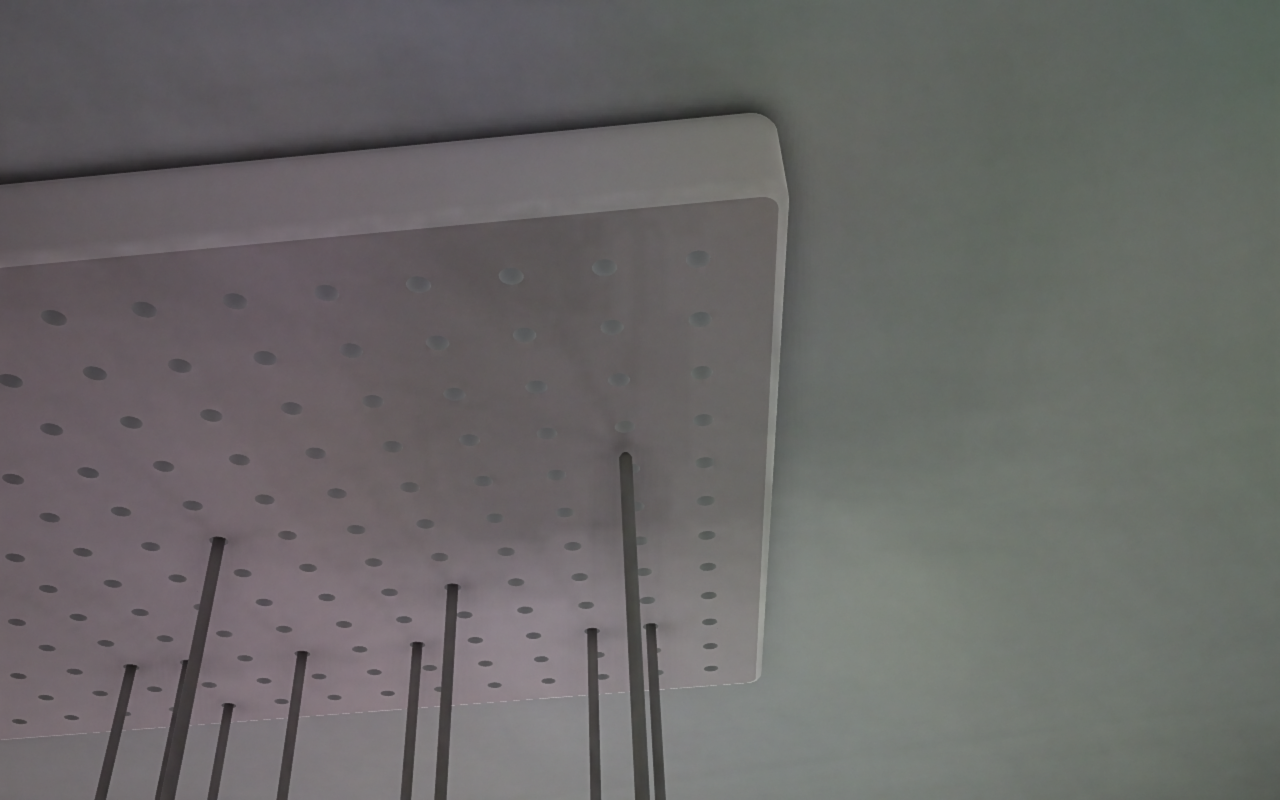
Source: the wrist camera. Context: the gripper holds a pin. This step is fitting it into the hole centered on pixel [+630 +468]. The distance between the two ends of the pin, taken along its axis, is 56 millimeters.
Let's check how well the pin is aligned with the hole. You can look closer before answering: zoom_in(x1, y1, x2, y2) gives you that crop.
zoom_in(480, 330, 840, 690)
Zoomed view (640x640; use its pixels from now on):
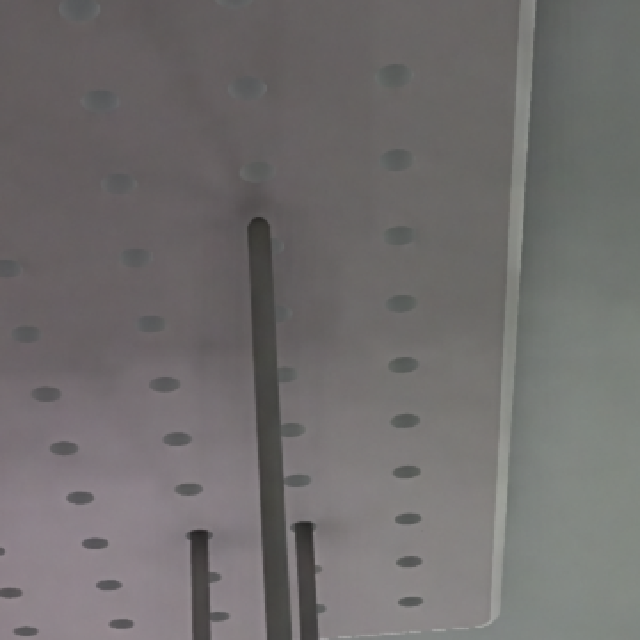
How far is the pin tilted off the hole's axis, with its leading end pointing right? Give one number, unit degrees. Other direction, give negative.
0
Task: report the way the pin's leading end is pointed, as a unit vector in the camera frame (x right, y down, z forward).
[-0.05, -0.89, 0.45]
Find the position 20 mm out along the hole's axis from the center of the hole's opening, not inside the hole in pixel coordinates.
(278, 490)
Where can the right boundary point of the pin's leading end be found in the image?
(270, 218)
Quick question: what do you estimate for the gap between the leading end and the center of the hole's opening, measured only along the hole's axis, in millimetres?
0.9 mm
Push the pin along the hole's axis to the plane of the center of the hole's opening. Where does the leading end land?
(257, 209)
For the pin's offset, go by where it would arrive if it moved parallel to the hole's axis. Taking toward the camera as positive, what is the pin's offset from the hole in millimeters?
5.0 mm
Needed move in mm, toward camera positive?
-5.0 mm
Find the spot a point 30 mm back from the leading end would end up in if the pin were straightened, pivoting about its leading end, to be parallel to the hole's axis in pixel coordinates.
(276, 610)
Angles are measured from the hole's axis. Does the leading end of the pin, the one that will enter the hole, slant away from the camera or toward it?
toward
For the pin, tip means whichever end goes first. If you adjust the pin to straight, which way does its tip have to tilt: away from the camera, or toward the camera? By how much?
Away from the camera, 10 degrees
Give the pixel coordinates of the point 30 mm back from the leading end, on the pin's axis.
(279, 635)
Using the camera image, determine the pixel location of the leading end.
(258, 219)
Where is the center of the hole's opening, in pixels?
(266, 246)
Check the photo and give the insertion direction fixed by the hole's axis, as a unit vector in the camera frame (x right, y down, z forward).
[-0.05, -0.80, 0.59]
